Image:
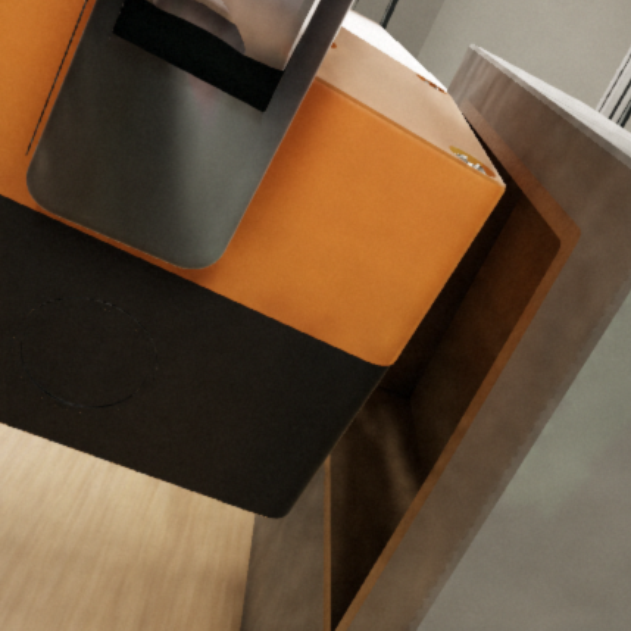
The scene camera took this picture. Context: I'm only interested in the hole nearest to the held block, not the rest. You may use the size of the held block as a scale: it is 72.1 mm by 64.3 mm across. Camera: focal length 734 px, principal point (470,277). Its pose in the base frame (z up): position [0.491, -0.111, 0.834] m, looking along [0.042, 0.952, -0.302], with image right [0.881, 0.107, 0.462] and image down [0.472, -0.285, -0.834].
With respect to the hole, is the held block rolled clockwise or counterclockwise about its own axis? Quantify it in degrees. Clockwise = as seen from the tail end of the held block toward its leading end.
1° clockwise

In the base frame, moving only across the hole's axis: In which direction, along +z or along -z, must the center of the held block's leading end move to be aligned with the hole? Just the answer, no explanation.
-z

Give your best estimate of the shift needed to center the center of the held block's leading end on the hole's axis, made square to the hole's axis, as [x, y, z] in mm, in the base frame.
[3.2, -9.9, -3.6]

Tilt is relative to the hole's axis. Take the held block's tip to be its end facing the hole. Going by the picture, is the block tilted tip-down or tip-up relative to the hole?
tip-down

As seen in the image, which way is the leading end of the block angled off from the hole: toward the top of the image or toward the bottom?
bottom

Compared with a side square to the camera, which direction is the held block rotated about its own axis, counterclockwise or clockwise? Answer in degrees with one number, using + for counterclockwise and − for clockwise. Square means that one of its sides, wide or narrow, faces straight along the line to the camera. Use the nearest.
-21

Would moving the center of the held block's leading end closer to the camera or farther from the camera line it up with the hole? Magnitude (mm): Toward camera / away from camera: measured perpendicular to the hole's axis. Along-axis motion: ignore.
8 mm closer

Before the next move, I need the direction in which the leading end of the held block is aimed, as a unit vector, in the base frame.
[0.96, 0.28, -0.08]

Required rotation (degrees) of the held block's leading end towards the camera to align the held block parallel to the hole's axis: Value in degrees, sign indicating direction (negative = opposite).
0

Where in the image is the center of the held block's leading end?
(385,277)

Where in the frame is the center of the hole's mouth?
(407,328)

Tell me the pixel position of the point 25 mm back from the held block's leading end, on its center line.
(263,215)

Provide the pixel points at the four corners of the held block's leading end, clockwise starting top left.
(453,95), (514,192), (292,526), (314,323)

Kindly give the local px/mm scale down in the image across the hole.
5.6

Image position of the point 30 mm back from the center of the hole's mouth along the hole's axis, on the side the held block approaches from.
(245,267)

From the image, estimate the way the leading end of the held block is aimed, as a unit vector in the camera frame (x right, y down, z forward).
[0.83, 0.44, 0.33]

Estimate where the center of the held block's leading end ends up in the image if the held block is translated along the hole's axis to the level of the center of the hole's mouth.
(410,287)

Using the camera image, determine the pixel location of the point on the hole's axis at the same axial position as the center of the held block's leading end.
(380,318)

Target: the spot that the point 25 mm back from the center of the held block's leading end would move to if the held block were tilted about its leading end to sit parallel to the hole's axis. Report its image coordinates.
(257,226)
